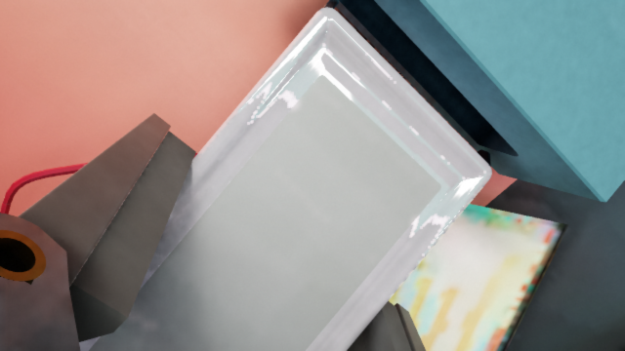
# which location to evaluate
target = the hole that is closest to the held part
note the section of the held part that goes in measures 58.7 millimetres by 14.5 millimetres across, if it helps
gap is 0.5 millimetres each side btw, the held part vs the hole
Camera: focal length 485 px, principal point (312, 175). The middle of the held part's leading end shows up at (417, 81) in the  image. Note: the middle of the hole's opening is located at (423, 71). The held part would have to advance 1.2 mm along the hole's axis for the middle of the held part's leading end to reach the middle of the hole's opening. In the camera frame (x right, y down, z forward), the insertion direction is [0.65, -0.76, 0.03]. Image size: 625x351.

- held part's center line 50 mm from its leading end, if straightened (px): (282, 240)
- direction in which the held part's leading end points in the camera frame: [0.64, -0.77, 0.01]
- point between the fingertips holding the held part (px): (265, 244)
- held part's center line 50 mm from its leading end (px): (283, 240)

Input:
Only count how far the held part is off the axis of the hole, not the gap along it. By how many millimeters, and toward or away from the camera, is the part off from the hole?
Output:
4.4 mm away from the camera.

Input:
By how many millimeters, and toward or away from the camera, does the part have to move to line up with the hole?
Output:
4.4 mm toward the camera.
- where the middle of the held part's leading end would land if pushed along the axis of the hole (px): (420, 77)
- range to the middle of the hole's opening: 11.8 cm

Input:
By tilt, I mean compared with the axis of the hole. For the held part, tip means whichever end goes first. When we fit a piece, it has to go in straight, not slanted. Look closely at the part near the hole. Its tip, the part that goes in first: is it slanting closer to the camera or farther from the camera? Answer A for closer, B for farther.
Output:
A

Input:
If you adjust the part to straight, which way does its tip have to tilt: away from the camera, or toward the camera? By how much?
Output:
Away from the camera, 2 degrees
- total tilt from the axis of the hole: 2°
